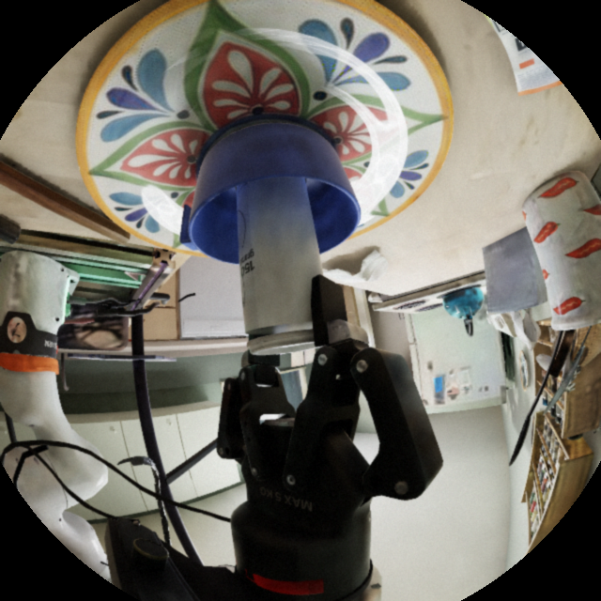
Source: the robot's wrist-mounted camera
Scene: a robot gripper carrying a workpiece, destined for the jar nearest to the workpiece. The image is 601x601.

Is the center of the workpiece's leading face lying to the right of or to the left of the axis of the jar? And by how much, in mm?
1 mm right
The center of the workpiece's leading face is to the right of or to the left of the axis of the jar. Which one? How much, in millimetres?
1 mm right
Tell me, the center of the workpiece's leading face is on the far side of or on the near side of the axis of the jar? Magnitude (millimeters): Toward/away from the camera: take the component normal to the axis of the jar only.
Hard to tell from this view: somewhere between 5 mm to the near side and 19 mm to the far side. I'd look again from closer, or from another side.
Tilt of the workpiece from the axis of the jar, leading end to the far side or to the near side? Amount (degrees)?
5 degrees to the far side
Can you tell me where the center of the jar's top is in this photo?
(288, 329)
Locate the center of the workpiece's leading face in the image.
(291, 338)
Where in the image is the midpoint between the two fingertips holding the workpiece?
(291, 295)
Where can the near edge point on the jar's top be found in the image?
(287, 323)
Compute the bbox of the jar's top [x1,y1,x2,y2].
[245, 321, 331, 335]
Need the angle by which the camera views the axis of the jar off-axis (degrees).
84
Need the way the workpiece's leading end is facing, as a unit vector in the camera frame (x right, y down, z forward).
[-0.15, -0.95, 0.29]
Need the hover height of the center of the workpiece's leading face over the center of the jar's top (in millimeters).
6
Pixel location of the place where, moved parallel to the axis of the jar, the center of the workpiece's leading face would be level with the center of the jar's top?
(289, 328)
